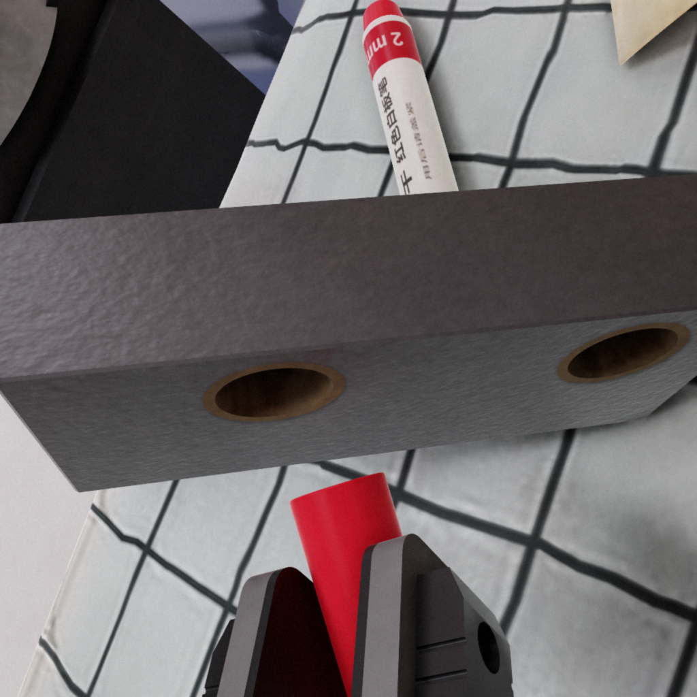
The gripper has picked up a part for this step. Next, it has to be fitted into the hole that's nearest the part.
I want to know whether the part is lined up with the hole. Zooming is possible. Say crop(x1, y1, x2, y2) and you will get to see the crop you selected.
crop(130, 240, 490, 600)
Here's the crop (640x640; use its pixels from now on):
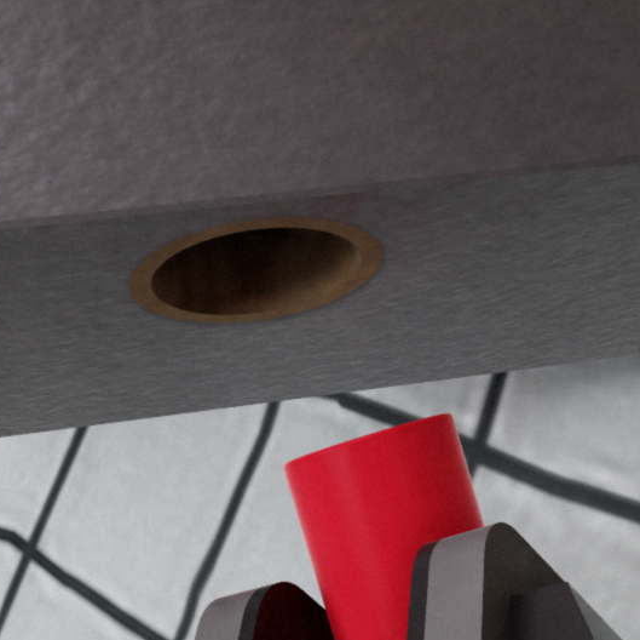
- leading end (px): (367, 438)
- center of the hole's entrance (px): (257, 274)
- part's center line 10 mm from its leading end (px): (399, 546)
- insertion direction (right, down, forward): [-0.17, -0.89, 0.43]
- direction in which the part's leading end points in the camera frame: [-0.29, -0.93, 0.21]
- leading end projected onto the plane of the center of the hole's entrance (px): (342, 290)

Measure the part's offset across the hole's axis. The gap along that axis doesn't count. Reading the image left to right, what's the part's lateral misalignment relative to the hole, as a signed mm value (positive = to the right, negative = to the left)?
+7.7 mm

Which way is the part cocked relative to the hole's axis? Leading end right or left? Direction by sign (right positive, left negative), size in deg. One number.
-7.6

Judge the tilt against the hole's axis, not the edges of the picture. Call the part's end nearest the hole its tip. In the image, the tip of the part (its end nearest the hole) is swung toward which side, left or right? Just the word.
left

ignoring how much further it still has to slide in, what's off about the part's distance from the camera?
it's too far

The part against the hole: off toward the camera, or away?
away

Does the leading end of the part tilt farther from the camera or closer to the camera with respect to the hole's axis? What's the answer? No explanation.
closer

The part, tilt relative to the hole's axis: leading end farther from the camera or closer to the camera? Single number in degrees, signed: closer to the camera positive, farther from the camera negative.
12.9
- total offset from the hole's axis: 10.5 mm
